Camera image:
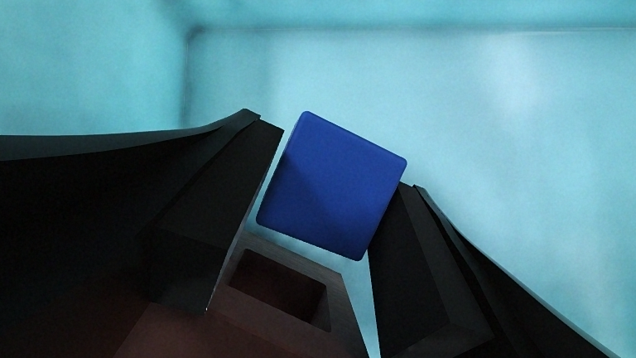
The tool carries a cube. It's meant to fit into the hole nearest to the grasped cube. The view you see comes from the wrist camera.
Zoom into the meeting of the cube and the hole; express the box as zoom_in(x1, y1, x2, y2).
zoom_in(100, 28, 430, 358)
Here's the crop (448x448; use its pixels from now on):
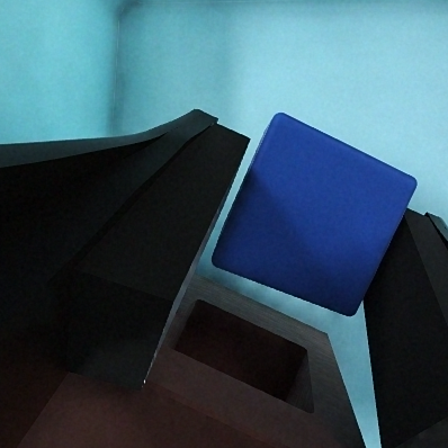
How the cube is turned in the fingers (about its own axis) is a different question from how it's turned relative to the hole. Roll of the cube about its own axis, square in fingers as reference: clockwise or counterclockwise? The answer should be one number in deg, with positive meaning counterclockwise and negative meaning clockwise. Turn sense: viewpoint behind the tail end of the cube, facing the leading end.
0
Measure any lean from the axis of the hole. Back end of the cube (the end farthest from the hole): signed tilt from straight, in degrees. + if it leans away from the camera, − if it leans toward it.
-9°
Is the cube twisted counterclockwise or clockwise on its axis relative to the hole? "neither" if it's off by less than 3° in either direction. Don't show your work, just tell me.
counterclockwise
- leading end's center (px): (277, 268)
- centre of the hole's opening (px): (243, 343)
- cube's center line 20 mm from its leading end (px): (309, 198)
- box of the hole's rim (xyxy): [143, 298, 315, 416]
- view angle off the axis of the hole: 70°
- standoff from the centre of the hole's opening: 21 mm
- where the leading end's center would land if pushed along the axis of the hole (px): (243, 343)
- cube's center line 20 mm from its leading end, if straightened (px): (308, 198)
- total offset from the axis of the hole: 0 mm
